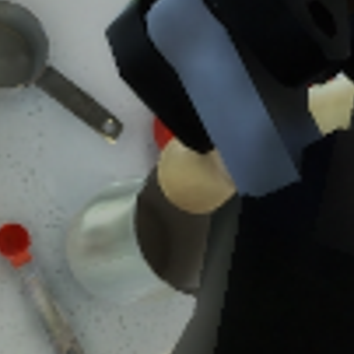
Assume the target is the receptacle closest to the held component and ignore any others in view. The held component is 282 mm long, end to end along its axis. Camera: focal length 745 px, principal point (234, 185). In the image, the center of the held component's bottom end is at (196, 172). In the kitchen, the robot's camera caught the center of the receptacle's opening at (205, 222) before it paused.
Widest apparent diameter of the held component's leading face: 80 px
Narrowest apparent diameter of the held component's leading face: 75 px
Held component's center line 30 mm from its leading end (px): (216, 166)
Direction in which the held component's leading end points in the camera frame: [-0.37, 0.08, 0.93]
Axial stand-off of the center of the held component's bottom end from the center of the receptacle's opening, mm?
Hard to tell from this far: about 0 to 32 mm. A closer look would help.
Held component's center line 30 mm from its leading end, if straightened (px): (219, 162)
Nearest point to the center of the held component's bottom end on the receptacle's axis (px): (213, 220)
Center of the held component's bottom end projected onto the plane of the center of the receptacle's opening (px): (188, 175)
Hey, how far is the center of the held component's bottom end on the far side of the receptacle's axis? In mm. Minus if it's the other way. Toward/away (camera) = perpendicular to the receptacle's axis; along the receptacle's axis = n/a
-0.1
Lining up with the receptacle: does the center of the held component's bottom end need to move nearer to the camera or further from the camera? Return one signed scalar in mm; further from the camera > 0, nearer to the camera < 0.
0.1
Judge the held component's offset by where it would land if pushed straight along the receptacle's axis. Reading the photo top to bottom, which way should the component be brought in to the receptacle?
Toward the bottom
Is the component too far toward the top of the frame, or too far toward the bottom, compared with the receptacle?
Too far toward the top
